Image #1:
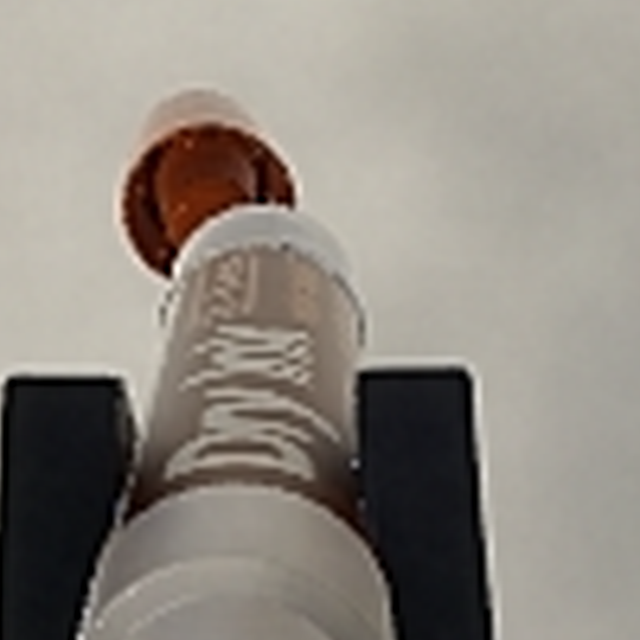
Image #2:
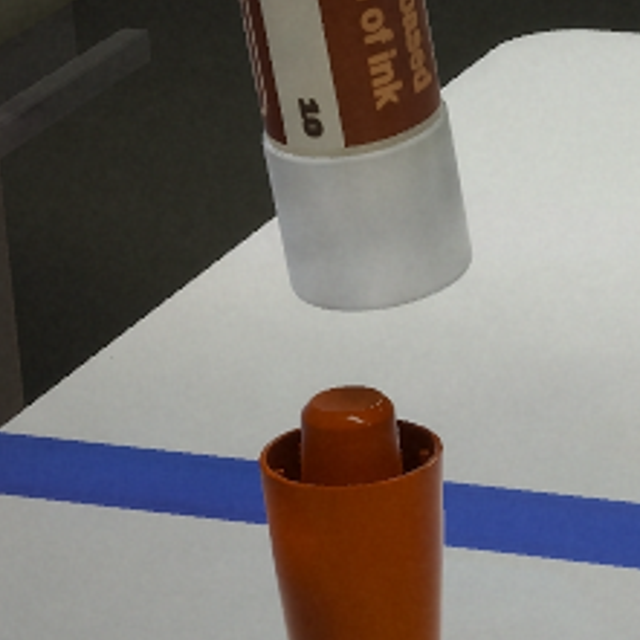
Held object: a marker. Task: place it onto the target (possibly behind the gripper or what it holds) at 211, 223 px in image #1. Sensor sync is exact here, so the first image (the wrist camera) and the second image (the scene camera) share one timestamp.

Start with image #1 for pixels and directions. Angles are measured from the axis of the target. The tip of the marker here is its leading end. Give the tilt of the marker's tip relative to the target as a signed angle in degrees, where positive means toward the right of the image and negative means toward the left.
+4°

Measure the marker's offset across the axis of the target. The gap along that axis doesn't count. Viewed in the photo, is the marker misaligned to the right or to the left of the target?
Right

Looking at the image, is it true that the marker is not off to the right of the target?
No

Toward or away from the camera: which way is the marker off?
Away from the camera

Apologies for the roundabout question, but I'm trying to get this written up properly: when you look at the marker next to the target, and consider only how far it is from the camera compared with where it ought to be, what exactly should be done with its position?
Move it closer to the camera

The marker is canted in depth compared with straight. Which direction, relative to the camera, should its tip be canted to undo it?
Toward the camera

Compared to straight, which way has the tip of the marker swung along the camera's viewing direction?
Away from the camera

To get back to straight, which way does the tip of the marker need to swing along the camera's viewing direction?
Toward the camera
